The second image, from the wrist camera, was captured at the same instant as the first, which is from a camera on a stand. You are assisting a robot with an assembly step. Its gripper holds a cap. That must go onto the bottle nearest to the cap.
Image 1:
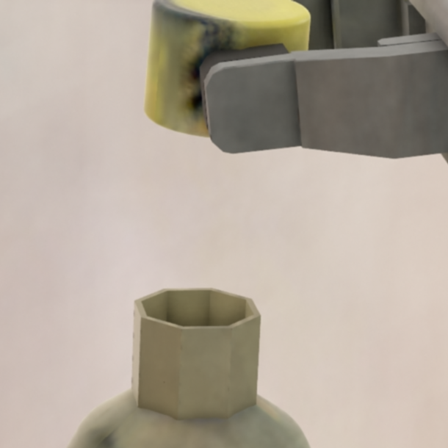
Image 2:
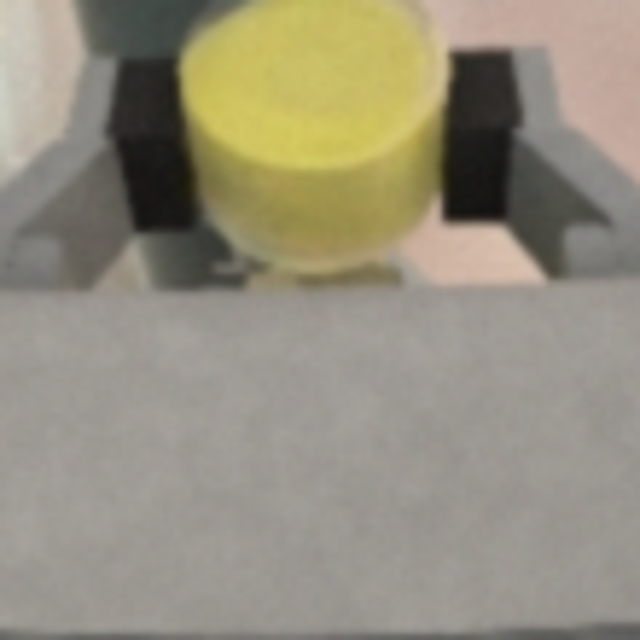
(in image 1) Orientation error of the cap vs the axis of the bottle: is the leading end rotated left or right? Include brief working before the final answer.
Leading end at [222, 119]
20 mm back along its center line: [229, 27]
If it were straight, that would be at [226, 27]
The difference has a component of 3.2 px right
At about 4.76 px/mm, that's 3.2 / 4.76 = 0.7 mm
Its rear end leans asin(0.7 / 20) = 2° that way, so its leading end points left
=> left
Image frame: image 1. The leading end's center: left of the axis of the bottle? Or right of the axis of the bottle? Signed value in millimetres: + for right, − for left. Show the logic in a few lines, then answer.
Leading end at [222, 119], bottle at [196, 307]
Gap along the axis ≈ 42.6 mm
Pushed straight on, it lands at [214, 307]
Its miss has a component of 17.2 px right
Scale that way ≈ 4.56 px/mm
Offset = 17.2 / 4.56 = 3.8 mm
=> 3.8
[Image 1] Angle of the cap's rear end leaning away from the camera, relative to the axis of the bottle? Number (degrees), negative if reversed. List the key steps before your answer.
Leading end at [222, 119]
20 mm back along its center line: [229, 27]
If it were straight, that would be at [226, 27]
The difference has a component of 0.2 px towards the camera
At about 1.01 px/mm, that's 0.2 / 1.01 = 0.2 mm
Its rear end leans asin(0.2 / 20) = 1° that way, so its leading end points away from the camera
=> -1
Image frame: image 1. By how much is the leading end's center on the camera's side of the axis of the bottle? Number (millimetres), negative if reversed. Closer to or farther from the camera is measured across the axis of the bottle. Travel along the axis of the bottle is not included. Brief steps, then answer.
Image 1: leading end at [222, 119], bottle at [196, 307]
Image 2: leading end at [319, 169], bottle at [326, 301]
Let g be the gap along the axis, d the offset away from image 1's camera, and s the offset to the right in image 1
s ≈ 3.8 mm
In image 1 it looks 40.3 mm out along the axis: 0.94 g + 0.33 d = 40.3
In image 2 it looks -0.2 mm across the axis (right is positive): 0.99 d - 0.15 s = -0.2
Solving: g = 42.7 mm, d = 0.4 mm
=> -0.4
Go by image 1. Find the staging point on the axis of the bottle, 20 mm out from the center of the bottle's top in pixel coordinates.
[200, 220]
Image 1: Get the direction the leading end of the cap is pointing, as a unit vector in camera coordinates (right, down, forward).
[-0.07, 0.94, 0.33]
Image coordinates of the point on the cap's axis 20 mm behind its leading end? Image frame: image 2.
[314, 80]
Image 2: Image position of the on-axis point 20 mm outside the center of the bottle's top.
[323, 236]
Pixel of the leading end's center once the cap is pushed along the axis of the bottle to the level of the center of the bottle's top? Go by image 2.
[325, 321]
